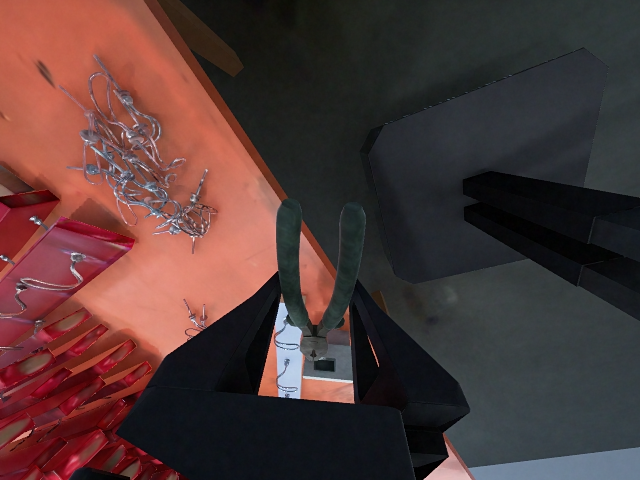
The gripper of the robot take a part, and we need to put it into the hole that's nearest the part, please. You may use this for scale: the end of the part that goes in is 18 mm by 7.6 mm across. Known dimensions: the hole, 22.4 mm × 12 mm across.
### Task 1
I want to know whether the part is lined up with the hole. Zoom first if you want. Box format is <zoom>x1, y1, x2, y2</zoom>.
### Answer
<zoom>260, 310, 360, 410</zoom>
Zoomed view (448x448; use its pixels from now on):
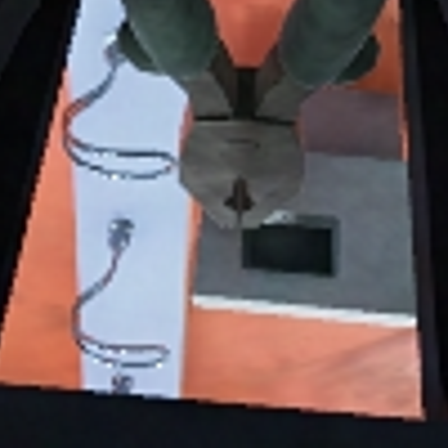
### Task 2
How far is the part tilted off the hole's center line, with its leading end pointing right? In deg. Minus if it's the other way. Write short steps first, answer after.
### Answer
Leading end at (238, 216)
50 mm back along its center line: (245, 107)
If it were straight, that would be at (242, 164)
The difference has a component of 1.7 px right
At about 5.51 px/mm, that's 1.7 / 5.51 = 0.3 mm
Its back end leans asin(0.3 / 50) = 0° that way
=> 0
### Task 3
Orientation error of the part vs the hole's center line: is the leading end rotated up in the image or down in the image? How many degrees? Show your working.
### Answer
Leading end at (238, 216)
50 mm back along its center line: (245, 107)
If it were straight, that would be at (242, 164)
The difference has a component of 58.6 px up in the image
At about 6.02 px/mm, that's 58.6 / 6.02 = 9.7 mm
Its back end leans asin(9.7 / 50) = 11° that way, so its leading end points down in the image
=> Down, 11°
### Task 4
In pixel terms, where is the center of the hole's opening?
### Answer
(290, 242)
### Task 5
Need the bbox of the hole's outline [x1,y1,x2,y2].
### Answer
[239, 208, 339, 278]
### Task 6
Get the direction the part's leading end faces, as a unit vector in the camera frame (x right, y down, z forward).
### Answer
[-0.05, 0.78, 0.62]
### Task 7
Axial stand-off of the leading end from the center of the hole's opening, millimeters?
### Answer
Hard to tell from nearly end-on: roughly 1 to 26 mm. A side view would settle it.
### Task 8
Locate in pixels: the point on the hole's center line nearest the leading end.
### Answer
(294, 232)
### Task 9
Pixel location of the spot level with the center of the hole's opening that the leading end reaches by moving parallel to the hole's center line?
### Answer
(237, 227)
